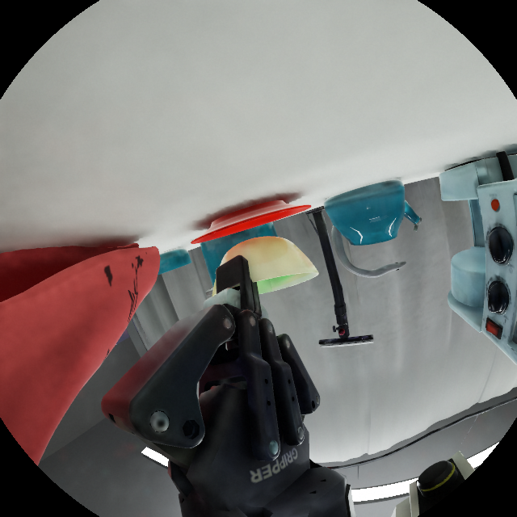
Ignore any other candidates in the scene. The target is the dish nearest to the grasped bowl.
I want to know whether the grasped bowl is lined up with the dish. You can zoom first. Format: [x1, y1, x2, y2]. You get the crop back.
[140, 140, 360, 360]
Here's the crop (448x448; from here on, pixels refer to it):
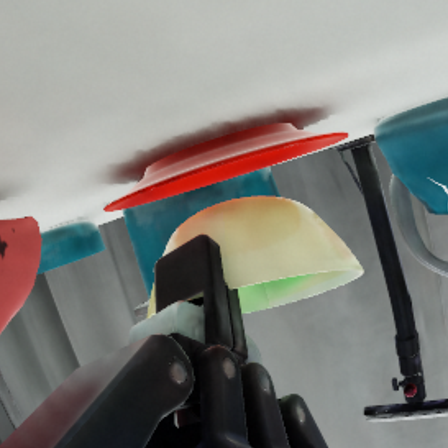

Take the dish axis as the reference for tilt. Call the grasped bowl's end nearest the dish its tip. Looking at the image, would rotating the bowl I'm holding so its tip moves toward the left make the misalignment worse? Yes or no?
No

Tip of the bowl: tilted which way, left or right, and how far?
5.0° to the right

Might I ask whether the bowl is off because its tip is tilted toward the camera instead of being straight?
No

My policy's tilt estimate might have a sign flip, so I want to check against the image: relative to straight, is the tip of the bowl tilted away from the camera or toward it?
The tip is tilted away from the camera.

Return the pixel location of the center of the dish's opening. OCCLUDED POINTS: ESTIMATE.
(223, 173)

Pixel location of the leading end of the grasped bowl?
(236, 211)

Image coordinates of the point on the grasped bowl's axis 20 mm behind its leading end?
(247, 260)

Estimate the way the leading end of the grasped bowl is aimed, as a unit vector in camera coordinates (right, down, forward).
[-0.21, -0.94, 0.26]

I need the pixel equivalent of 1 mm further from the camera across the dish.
0.1

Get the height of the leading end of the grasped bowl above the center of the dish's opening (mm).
15.8

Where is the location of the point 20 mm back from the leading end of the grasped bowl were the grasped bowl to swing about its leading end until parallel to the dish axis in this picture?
(251, 259)

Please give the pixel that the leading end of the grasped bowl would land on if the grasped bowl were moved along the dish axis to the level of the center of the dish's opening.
(224, 173)
